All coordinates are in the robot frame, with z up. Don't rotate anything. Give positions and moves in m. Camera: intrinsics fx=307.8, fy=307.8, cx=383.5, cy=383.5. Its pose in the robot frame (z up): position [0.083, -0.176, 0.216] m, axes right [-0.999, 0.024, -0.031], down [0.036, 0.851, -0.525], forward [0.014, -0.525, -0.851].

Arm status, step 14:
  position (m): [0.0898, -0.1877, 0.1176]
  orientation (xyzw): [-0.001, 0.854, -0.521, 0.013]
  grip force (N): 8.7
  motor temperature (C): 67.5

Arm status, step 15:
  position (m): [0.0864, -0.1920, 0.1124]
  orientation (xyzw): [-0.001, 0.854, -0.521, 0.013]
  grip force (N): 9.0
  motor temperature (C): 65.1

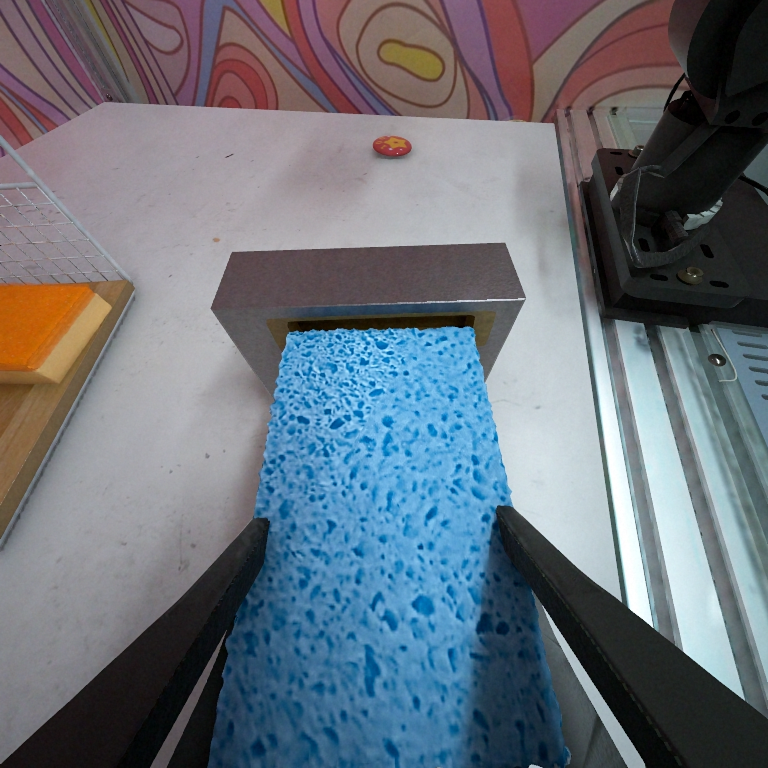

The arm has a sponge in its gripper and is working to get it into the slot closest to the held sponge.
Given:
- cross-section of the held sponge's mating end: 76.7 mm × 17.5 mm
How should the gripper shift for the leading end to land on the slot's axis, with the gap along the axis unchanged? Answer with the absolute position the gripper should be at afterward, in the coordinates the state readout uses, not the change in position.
[0.0860, -0.1920, 0.1124]

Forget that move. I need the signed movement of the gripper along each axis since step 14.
[-0.0034, -0.0043, -0.0052]

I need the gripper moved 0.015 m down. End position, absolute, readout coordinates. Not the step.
[0.0864, -0.1920, 0.0974]
